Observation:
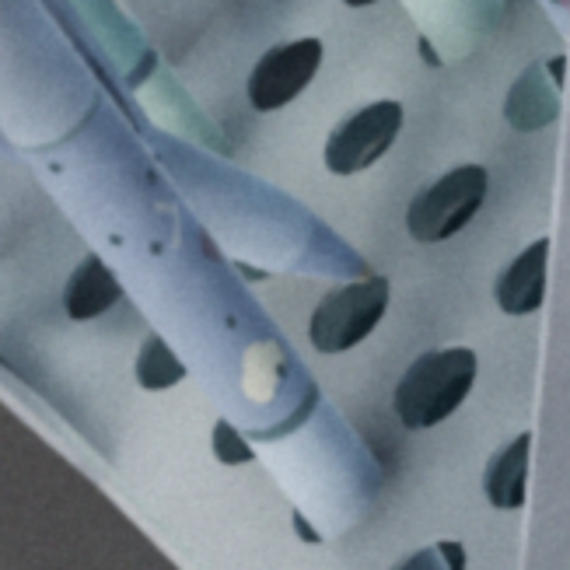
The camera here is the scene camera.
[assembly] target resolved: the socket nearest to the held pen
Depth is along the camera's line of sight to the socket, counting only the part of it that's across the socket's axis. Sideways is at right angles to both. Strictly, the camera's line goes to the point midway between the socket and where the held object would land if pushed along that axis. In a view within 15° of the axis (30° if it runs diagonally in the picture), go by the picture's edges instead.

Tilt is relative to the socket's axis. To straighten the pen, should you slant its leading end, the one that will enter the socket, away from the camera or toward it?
toward
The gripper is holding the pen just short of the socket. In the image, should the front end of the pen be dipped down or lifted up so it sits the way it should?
down
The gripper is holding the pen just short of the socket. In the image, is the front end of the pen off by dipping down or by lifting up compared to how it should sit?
up
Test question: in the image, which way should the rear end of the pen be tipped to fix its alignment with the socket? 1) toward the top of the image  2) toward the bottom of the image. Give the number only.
1
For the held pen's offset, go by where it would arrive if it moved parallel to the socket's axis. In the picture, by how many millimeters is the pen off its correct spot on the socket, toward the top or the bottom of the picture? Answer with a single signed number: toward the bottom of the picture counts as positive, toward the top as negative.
-4.6 mm
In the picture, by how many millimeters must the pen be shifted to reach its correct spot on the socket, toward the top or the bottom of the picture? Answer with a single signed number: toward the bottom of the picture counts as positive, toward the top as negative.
+4.6 mm
